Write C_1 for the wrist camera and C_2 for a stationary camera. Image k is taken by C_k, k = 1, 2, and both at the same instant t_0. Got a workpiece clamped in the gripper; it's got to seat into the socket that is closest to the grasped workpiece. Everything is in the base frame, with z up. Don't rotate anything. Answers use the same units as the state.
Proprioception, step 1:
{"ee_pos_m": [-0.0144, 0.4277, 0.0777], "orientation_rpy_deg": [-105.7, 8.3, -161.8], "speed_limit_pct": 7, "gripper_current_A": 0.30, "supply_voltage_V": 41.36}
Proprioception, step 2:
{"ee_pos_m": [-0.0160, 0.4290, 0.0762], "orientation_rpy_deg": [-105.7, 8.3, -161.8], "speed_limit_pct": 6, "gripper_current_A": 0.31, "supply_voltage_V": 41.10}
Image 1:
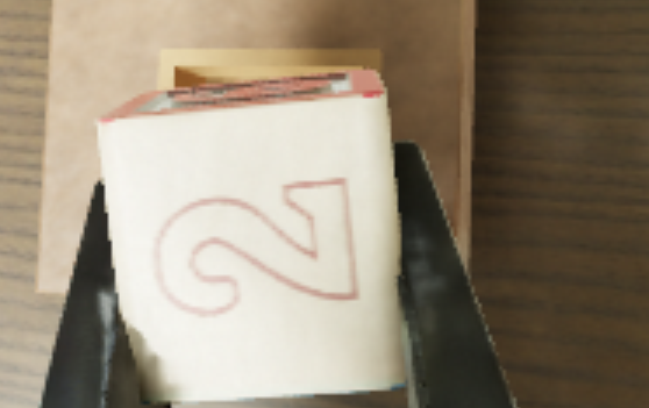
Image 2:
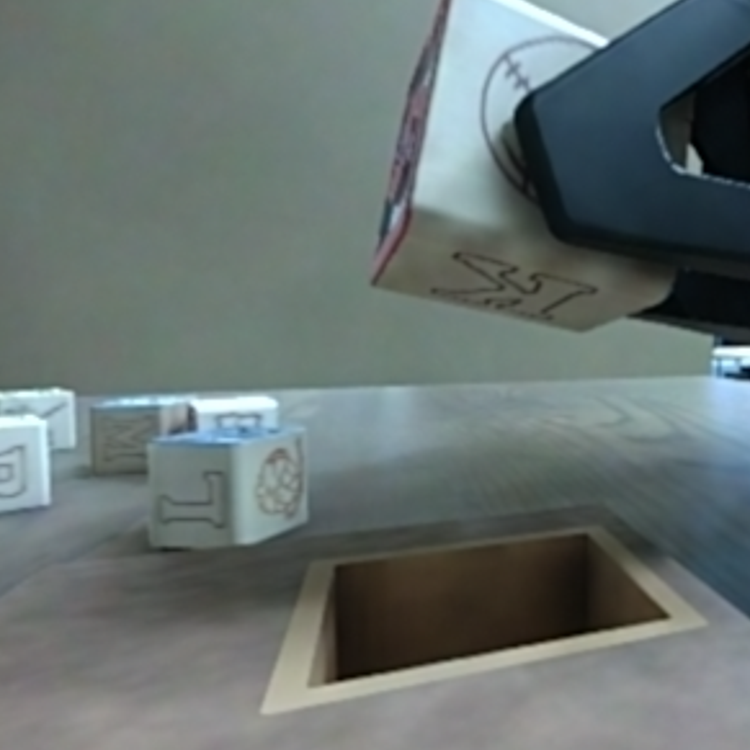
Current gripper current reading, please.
0.31 A
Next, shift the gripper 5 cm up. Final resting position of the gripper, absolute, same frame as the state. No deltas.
[-0.0160, 0.4290, 0.1262]
